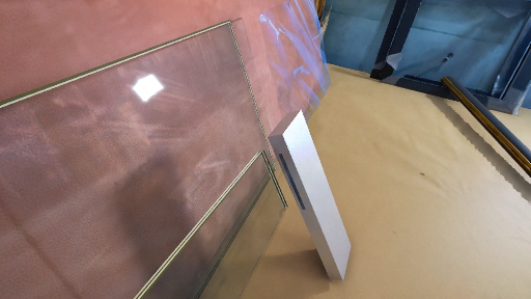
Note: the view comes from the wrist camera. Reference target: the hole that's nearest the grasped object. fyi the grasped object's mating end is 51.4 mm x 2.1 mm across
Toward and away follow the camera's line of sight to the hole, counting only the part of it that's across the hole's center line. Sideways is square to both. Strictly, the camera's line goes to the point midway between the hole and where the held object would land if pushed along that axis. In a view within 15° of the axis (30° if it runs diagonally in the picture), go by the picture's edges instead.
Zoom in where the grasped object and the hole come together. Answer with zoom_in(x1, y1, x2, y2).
zoom_in(140, 59, 380, 299)
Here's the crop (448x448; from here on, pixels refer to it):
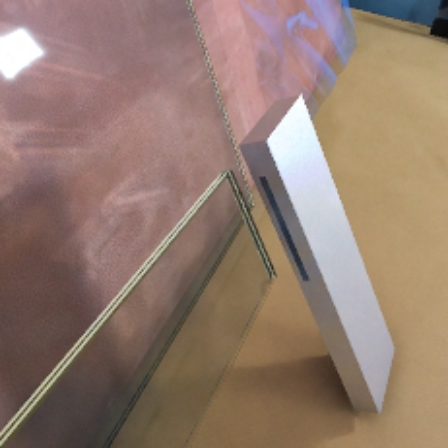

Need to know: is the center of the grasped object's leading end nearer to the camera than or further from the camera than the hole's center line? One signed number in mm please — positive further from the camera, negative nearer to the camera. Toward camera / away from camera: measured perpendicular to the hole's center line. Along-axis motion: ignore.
-2.9

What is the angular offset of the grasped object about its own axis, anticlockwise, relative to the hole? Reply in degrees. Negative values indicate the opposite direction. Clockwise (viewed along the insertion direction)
0

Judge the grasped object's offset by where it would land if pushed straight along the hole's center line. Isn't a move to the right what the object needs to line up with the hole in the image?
Yes

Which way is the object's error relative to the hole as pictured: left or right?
Left

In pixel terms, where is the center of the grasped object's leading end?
(253, 223)

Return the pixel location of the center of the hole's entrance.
(285, 231)

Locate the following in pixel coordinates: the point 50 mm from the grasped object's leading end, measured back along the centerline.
(192, 319)

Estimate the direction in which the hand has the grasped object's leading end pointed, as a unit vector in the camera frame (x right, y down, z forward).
[0.41, -0.51, 0.75]

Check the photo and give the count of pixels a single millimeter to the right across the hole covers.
2.5

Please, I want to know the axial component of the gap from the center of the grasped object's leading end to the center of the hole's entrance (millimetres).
8.2 mm

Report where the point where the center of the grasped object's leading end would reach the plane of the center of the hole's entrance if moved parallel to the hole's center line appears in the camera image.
(261, 211)

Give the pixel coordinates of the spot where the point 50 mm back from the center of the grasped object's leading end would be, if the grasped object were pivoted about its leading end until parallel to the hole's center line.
(192, 320)
